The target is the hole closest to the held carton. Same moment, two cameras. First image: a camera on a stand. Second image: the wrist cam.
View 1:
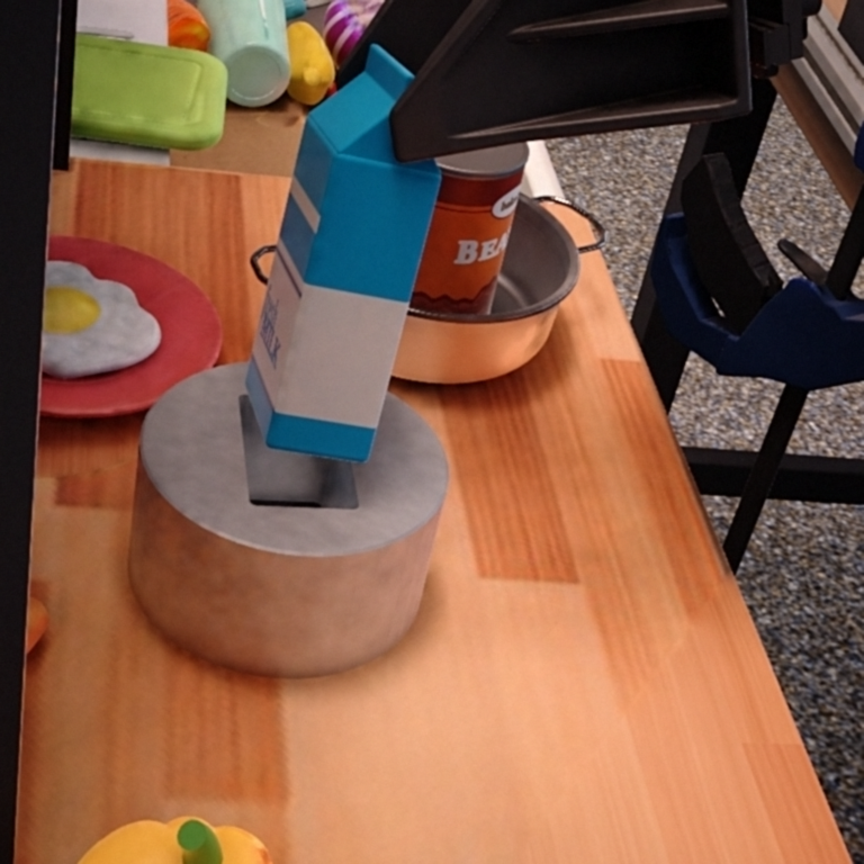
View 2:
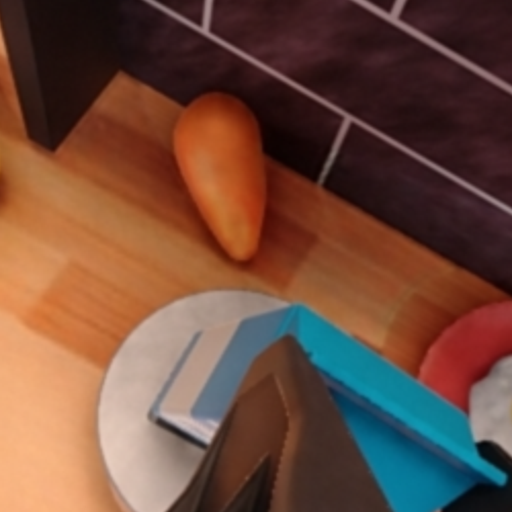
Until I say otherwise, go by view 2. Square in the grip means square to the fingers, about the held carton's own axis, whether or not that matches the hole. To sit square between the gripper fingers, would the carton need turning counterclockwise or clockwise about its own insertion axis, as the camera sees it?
Counterclockwise
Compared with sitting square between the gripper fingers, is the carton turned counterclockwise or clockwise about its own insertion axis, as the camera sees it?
Clockwise
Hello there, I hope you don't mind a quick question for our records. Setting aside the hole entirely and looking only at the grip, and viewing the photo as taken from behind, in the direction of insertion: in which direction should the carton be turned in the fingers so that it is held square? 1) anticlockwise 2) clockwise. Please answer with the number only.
1
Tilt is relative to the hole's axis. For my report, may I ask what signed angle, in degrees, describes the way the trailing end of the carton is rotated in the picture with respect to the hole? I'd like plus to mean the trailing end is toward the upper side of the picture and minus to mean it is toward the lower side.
-13°
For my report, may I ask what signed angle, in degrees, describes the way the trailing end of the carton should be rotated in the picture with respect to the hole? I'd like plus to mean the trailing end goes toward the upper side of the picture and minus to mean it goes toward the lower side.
+13°
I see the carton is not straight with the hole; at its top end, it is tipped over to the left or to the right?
It is tipped to the right.
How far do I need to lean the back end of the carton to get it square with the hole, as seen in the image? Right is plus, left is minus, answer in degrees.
-11°
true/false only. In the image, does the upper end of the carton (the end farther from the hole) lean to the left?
false
